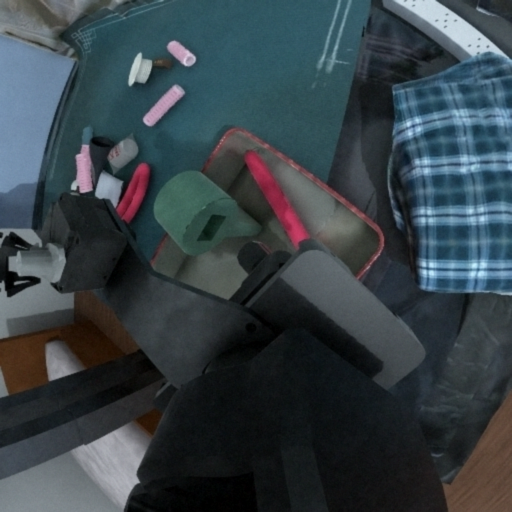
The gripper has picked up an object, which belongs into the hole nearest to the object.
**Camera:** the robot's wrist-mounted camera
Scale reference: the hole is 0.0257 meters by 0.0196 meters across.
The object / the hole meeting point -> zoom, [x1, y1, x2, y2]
[170, 160, 280, 270]
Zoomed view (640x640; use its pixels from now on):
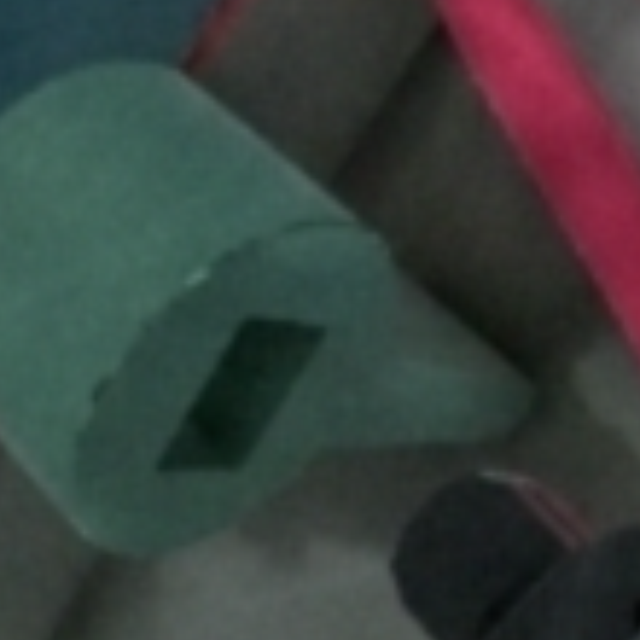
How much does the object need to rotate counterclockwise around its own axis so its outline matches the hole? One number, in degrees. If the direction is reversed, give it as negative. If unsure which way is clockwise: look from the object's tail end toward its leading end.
4
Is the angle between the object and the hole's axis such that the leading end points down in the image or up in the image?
Up
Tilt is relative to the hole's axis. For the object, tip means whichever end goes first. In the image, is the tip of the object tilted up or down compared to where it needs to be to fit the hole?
up
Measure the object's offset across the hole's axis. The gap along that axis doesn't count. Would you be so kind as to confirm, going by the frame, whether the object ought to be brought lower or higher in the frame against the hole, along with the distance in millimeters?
Lower, 7.7 mm
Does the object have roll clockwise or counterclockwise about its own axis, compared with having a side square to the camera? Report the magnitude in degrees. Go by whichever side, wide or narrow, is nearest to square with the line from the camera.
19° counterclockwise
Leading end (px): [445, 509]
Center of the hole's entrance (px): [242, 397]
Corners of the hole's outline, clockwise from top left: [245, 315], [330, 327], [240, 470], [152, 470]
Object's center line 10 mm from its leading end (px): [494, 564]
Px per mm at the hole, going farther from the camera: 3.7
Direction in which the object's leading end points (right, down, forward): [-0.64, -0.70, 0.31]
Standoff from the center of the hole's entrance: 33.6 mm
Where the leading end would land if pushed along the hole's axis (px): [280, 356]
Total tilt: 5°
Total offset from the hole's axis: 7.7 mm
